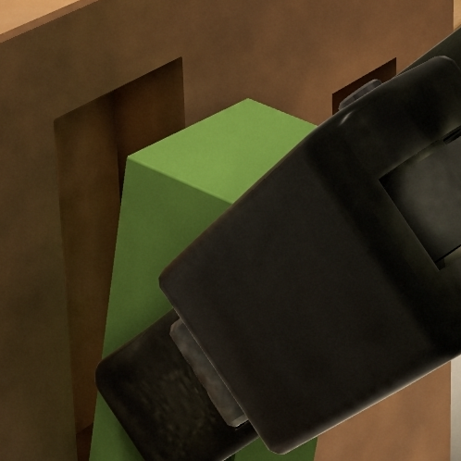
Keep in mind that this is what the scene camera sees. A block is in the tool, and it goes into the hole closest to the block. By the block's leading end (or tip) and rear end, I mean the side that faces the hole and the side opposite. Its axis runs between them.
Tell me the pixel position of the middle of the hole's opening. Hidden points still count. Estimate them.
x=131, y=279
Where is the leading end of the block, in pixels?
x=164, y=308
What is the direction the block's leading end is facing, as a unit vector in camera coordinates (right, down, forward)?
[-0.79, -0.35, 0.51]
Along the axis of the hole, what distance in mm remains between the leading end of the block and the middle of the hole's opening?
8.0 mm
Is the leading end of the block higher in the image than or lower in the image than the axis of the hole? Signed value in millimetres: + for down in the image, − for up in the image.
3.2
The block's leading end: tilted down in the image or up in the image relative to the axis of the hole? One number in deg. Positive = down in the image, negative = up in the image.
-9.2
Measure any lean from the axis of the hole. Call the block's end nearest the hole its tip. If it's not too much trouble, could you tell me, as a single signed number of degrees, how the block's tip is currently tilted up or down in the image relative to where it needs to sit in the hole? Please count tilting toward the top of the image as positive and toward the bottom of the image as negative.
+9.2°
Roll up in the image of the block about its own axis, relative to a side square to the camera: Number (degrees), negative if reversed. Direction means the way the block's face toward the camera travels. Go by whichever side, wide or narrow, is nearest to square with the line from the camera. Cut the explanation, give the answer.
-34.2
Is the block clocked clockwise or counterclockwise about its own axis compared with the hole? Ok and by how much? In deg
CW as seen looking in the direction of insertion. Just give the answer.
1.9° clockwise
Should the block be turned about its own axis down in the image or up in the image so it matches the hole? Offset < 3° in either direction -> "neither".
neither
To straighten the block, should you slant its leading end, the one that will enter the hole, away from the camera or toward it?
away
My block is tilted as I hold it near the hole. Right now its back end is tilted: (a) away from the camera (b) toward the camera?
a
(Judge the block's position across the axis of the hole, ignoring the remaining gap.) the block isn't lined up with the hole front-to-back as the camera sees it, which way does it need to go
back, away from the camera
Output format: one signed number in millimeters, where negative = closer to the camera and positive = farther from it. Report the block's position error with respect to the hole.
-0.9
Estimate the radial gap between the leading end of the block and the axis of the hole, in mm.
3.3
